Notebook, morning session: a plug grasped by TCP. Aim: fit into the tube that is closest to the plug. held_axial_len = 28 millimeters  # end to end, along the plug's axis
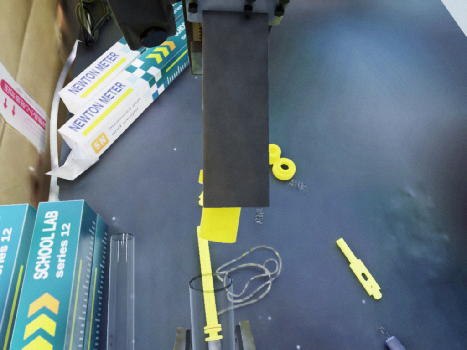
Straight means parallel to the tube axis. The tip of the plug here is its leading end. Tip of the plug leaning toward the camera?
Yes

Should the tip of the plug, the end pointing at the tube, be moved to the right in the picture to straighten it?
Yes

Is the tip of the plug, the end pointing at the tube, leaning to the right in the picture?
No

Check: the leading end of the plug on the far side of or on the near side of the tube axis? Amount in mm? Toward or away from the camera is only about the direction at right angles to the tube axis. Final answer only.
Far side, 1.1 mm

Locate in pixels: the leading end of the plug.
(217, 239)

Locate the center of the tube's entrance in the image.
(210, 281)

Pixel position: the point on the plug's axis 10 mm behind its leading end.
(220, 216)

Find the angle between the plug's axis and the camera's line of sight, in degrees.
83°

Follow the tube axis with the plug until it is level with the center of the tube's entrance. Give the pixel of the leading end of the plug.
(219, 279)

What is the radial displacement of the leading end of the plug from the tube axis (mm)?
3.7 mm

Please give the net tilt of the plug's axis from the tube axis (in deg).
15°
